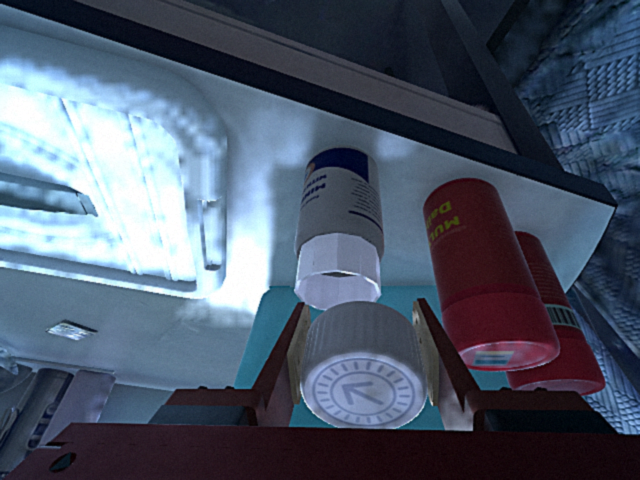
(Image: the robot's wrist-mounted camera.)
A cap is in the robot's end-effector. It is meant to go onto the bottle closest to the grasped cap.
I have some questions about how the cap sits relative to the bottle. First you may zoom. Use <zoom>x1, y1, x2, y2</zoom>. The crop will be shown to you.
<zoom>210, 170, 480, 440</zoom>
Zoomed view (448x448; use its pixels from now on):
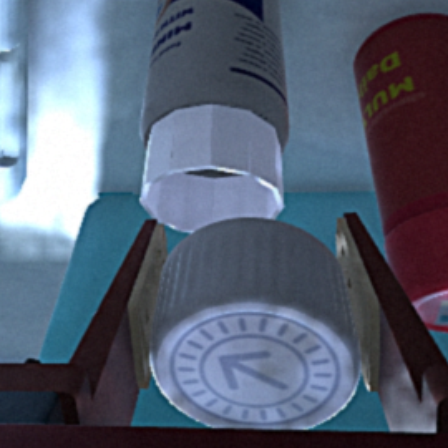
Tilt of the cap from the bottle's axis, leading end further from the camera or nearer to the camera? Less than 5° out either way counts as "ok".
further
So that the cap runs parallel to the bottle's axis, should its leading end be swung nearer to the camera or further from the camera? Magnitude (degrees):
24.9° nearer
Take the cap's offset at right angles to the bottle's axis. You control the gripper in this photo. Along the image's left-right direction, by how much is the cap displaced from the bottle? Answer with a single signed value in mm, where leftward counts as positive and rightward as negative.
-11.1 mm
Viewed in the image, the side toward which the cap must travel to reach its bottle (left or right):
Left
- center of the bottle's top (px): (210, 204)
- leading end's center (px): (251, 290)
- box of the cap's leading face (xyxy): [161, 216, 345, 353]
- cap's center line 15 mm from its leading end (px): (252, 339)
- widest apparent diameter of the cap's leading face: 185 px
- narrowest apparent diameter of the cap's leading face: 136 px
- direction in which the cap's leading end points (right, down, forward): [0.10, -0.45, 0.89]
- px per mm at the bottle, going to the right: 3.5
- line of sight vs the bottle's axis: 61.6°
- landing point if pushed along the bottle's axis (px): (250, 206)
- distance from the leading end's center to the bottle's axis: 11.1 mm
